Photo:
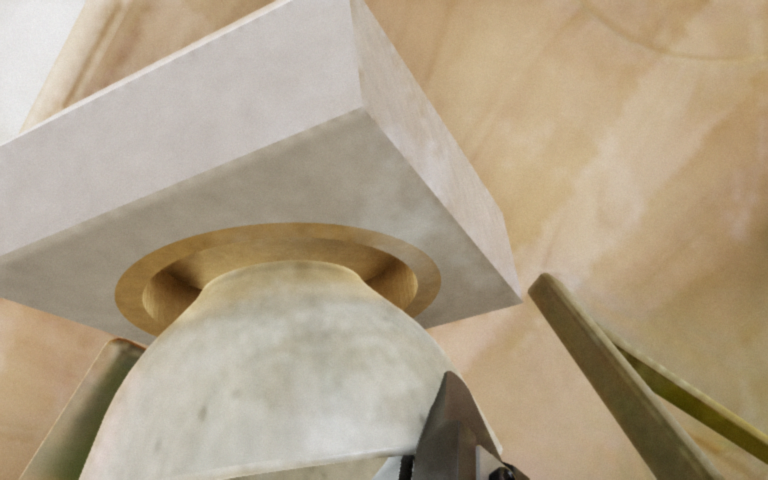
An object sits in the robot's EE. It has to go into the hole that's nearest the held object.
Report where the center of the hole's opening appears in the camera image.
(285, 301)

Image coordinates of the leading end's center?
(283, 292)

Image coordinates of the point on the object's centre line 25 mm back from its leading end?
(289, 371)

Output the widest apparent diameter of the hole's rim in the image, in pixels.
275 px

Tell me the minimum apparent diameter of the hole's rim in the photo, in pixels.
109 px

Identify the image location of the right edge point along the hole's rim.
(415, 294)

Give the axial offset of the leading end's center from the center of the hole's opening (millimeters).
1.7 mm

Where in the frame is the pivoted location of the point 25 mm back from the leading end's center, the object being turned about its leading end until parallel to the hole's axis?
(286, 371)

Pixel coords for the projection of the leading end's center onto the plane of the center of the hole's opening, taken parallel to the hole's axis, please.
(282, 287)

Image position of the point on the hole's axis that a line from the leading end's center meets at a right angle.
(285, 306)

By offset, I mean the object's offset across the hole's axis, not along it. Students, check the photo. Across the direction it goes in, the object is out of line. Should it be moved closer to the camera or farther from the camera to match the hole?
Farther

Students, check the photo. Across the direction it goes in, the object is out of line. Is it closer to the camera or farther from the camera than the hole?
Closer

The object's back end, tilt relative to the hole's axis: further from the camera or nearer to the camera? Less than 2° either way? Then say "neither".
further

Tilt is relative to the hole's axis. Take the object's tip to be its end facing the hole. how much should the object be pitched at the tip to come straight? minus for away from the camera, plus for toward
-3°

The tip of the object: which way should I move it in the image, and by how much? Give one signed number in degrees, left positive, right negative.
-2°

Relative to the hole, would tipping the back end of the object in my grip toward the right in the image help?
No
